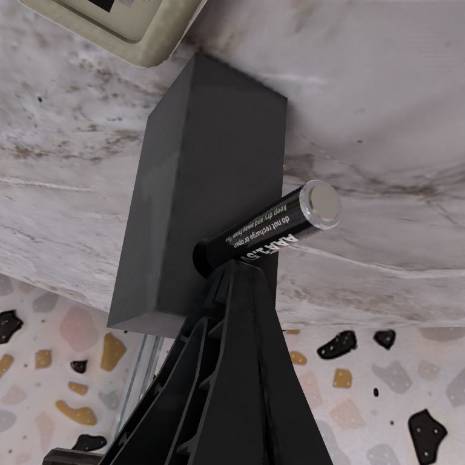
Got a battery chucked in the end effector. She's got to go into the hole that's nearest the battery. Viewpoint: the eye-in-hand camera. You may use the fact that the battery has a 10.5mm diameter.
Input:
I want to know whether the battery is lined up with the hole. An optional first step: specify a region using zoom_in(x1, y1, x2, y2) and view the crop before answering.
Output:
zoom_in(190, 180, 330, 320)
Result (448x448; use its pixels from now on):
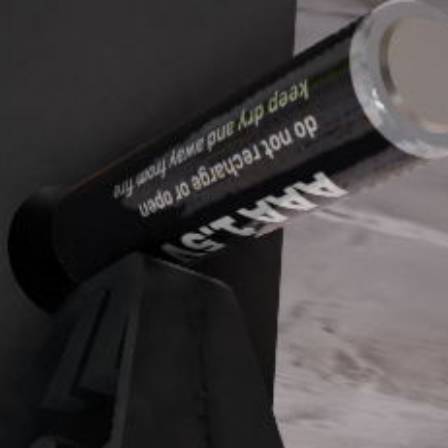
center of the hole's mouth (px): [70, 252]
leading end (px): [95, 242]
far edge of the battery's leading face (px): [137, 222]
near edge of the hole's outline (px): [15, 278]
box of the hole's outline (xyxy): [7, 185, 130, 320]
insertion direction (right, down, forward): [-0.51, 0.27, 0.82]
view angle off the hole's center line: 31.4°
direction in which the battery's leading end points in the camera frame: [-0.50, 0.29, 0.82]
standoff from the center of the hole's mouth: 2 mm
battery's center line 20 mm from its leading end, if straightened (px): [221, 183]
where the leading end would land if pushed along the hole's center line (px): [85, 247]
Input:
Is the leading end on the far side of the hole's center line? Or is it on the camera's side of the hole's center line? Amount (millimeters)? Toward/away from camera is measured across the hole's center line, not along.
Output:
2 mm to the far side
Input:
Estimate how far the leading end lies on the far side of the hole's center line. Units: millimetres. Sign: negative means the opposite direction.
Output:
+2
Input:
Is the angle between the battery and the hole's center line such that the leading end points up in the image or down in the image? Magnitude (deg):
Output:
1.0° down
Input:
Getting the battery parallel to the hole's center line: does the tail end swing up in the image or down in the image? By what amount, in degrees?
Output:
1.0° down
